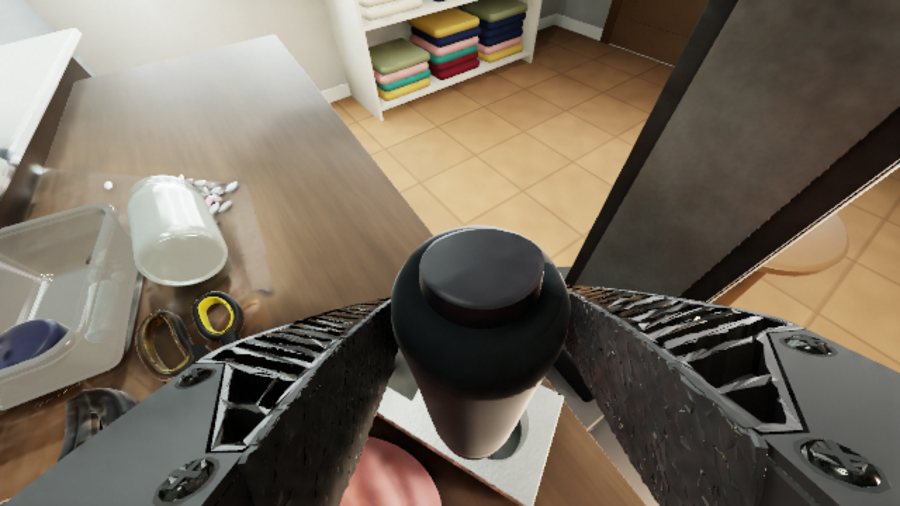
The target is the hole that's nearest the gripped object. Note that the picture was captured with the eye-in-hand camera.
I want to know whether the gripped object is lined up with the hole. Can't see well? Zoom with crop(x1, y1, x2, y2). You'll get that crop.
crop(270, 156, 620, 506)
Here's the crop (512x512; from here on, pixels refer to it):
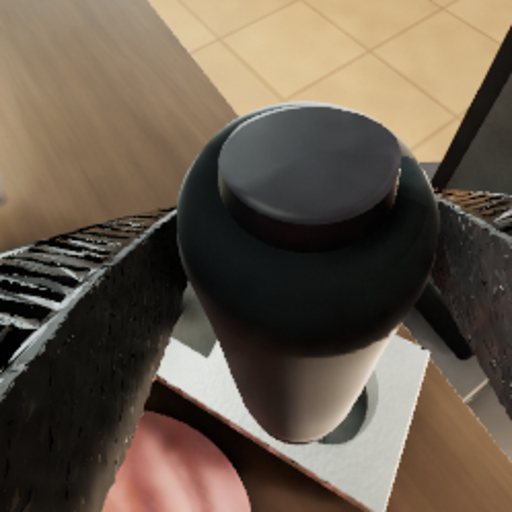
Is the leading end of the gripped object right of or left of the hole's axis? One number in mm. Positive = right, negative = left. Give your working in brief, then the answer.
Leading end at (295, 387), hole at (327, 384)
Gap along the axis ≈ 25.4 mm
Pushed straight in, it lands at (294, 397)
Its miss has a component of 34.2 px left
Scale that way ≈ 2.36 px/mm
Offset = 34.2 / 2.36 = 14.5 mm
=> -14.5
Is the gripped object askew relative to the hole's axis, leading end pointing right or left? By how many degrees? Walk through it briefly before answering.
Leading end at (295, 387)
50 mm back along its center line: (298, 337)
If it were straight, that would be at (300, 358)
The difference has a component of 1.6 px left
At about 3.43 px/mm, that's 1.6 / 3.43 = 0.5 mm
Its rear end leans asin(0.5 / 50) = 1° that way, so its leading end points right
=> right, 1 deg
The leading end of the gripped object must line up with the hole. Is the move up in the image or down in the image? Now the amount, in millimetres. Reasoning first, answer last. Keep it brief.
Leading end at (295, 387), hole at (327, 384)
Gap along the axis ≈ 25.4 mm
Pushed straight in, it lands at (294, 397)
Its miss has a component of 12.3 px down in the image
Scale that way ≈ 2.67 px/mm
Offset = 12.3 / 2.67 = 4.6 mm
=> up, 4.6 mm
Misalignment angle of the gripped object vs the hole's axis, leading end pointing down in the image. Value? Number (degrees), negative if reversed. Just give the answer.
7
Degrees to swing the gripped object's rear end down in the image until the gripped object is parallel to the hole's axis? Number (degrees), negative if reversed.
7
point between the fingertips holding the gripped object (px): (300, 213)
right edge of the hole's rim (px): (378, 384)
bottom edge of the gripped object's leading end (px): (298, 445)
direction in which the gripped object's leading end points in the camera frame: [0.04, 0.69, 0.73]
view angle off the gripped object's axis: 15 deg
